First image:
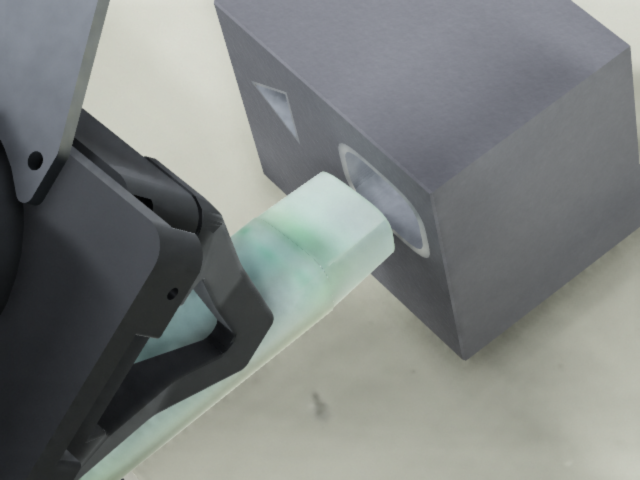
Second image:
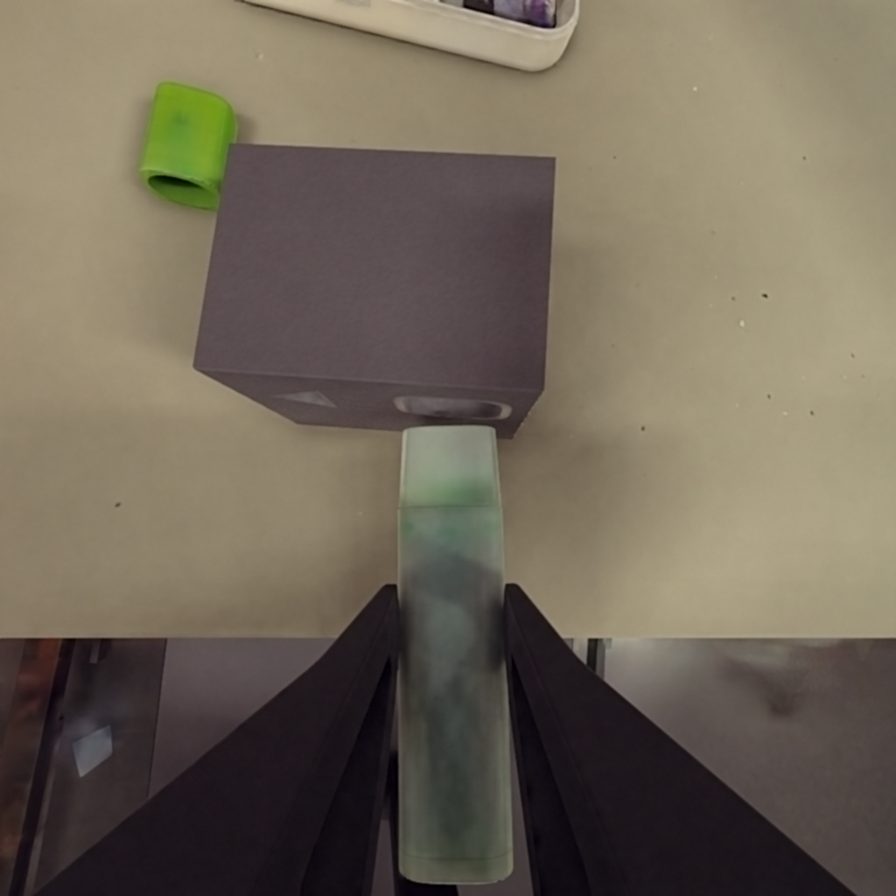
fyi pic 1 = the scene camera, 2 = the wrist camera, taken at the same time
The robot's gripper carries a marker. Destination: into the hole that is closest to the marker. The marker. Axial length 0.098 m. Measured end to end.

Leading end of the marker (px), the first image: (357, 212)
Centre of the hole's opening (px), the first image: (383, 200)
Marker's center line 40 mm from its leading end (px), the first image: (228, 315)
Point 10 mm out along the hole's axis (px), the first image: (350, 225)
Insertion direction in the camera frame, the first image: [0.78, -0.57, 0.27]
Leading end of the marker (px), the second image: (449, 433)
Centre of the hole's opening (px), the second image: (452, 408)
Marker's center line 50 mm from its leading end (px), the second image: (452, 630)
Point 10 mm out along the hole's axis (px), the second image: (449, 444)
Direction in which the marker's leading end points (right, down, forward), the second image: [-0.02, -0.98, 0.20]
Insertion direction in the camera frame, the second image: [0.08, -0.99, 0.14]
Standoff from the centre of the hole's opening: 7.3 mm
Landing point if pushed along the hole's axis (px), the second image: (451, 406)
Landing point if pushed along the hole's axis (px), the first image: (381, 194)

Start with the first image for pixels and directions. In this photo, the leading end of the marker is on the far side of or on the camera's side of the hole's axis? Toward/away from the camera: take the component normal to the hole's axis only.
Camera's side

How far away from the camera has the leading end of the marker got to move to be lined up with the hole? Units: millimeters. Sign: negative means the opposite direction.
1.7

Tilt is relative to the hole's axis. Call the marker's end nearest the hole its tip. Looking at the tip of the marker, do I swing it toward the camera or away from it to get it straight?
Toward

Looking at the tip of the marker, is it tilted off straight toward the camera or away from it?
Away

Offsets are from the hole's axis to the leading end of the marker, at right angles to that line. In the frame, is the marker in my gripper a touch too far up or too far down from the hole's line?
up

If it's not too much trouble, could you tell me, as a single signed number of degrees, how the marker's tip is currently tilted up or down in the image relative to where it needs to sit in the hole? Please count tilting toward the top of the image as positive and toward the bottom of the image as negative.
+2.4°

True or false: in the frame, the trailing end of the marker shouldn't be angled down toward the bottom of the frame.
True
